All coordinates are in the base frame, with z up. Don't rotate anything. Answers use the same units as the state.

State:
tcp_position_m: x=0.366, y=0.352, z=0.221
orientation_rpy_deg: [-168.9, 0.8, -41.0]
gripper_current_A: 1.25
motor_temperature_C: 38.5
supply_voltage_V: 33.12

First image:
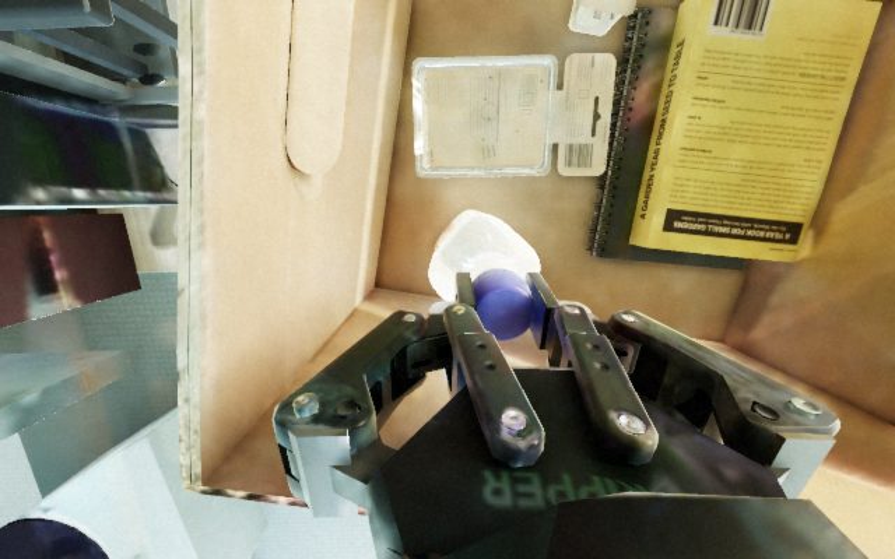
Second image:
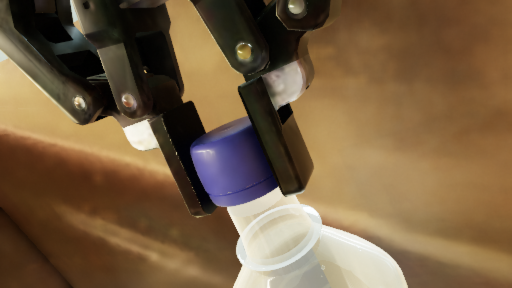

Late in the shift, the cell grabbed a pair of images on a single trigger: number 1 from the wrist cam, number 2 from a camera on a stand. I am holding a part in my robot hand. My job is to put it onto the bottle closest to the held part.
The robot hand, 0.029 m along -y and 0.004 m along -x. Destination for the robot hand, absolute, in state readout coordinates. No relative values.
x=0.362, y=0.323, z=0.221
